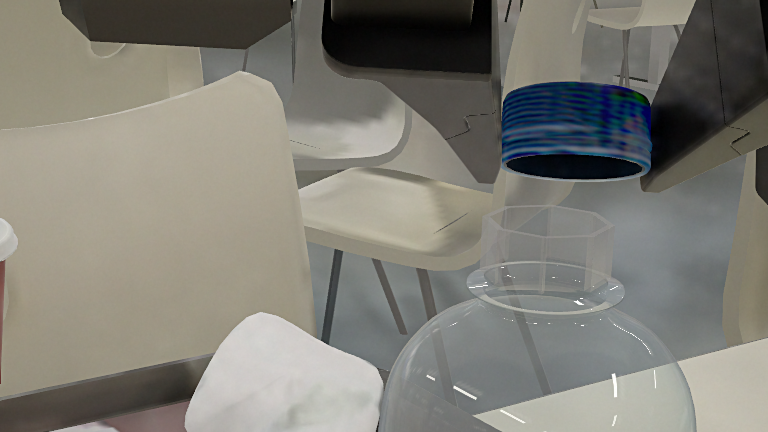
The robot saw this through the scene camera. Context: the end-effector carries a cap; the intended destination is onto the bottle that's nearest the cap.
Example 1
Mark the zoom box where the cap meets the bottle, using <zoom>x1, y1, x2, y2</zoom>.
<zoom>400, 20, 680, 300</zoom>
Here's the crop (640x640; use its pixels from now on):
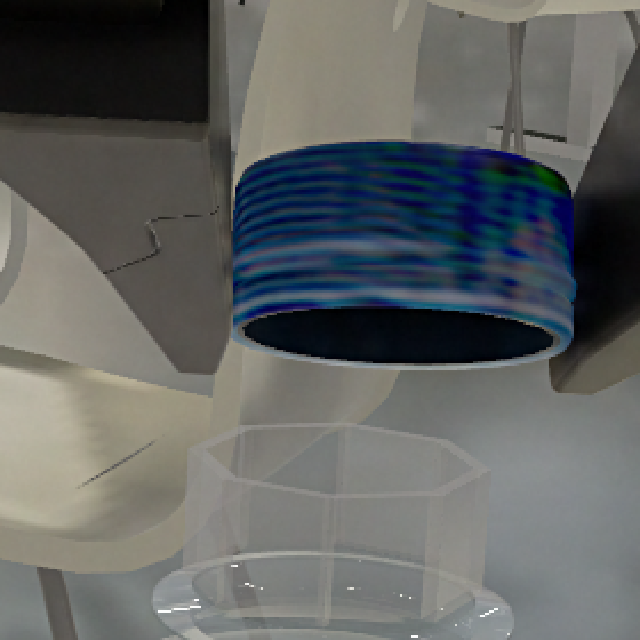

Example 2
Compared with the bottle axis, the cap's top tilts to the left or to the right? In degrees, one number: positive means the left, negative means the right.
1

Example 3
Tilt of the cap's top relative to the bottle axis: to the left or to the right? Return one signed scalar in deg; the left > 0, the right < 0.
1

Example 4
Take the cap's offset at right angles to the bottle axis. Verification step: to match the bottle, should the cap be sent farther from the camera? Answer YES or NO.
NO

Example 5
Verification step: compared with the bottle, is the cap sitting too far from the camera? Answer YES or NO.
YES

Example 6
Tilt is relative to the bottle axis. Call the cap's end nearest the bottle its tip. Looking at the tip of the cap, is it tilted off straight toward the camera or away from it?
Toward

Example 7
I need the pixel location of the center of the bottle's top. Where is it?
(338, 458)

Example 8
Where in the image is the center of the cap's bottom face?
(397, 339)

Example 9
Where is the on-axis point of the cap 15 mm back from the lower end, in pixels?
(403, 184)

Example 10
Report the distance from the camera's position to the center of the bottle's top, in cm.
28.6 cm

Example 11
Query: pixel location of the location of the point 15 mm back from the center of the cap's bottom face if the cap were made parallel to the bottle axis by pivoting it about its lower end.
(407, 182)

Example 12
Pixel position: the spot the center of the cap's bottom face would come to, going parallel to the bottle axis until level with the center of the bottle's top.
(390, 436)
